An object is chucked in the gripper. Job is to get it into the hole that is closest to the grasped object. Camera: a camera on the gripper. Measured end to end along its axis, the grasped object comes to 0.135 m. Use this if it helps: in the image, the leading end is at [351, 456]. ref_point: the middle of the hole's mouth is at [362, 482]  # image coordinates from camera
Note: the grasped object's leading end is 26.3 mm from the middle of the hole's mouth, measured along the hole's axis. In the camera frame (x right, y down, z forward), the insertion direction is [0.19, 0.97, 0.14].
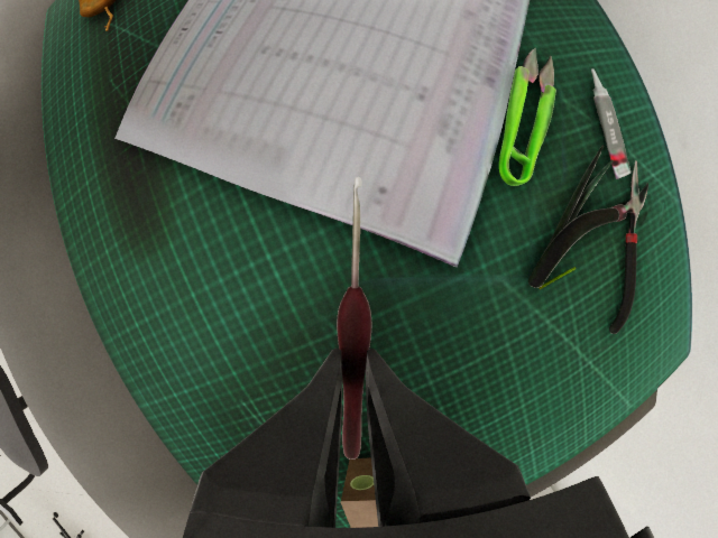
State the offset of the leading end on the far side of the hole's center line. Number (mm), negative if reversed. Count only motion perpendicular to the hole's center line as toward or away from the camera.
-4
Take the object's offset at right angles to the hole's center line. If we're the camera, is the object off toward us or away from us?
toward us
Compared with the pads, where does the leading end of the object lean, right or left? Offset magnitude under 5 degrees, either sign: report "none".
none
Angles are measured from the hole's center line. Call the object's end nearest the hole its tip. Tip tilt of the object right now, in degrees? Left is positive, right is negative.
+9°
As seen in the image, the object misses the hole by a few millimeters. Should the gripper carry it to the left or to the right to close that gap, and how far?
To the right, 2 mm
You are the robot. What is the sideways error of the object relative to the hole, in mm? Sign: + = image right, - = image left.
-2 mm
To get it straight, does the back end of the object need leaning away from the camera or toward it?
Away from the camera
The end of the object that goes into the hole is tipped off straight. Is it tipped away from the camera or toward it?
away
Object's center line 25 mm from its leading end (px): [352, 429]
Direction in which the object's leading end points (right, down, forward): [-0.03, 0.91, 0.41]
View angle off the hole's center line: 43 degrees
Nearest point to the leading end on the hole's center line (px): [353, 451]
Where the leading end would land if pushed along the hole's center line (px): [361, 487]
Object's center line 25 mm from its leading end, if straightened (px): [341, 420]
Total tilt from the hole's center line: 20 degrees
